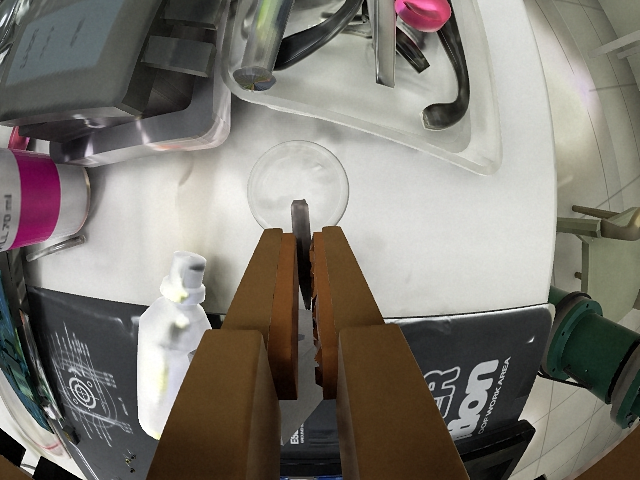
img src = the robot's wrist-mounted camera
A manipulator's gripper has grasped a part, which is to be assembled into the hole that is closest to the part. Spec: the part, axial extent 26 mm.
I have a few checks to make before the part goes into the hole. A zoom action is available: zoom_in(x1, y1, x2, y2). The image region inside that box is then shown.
zoom_in(170, 170, 480, 480)
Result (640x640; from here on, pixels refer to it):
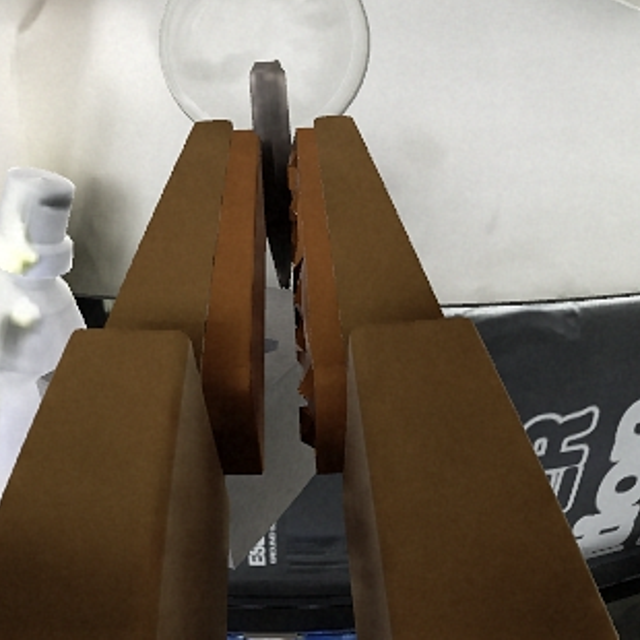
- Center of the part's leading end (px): x=285, y=286
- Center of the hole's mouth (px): x=261, y=346
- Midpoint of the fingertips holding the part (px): x=275, y=173
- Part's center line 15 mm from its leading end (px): x=274, y=163
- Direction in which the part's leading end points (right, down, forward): [0.06, 0.97, 0.23]
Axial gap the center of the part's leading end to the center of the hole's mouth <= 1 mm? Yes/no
No
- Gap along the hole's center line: 14.7 mm
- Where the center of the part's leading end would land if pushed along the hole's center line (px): x=296, y=391
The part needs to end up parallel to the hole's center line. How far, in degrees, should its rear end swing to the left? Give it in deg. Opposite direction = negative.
0
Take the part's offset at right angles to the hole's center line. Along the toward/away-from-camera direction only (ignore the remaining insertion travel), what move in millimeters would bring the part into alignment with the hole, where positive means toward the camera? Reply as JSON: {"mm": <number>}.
{"mm": -13.8}
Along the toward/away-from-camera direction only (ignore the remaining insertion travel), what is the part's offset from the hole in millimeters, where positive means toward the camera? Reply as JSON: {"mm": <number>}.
{"mm": 13.8}
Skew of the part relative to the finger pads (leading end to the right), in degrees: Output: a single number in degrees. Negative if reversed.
2
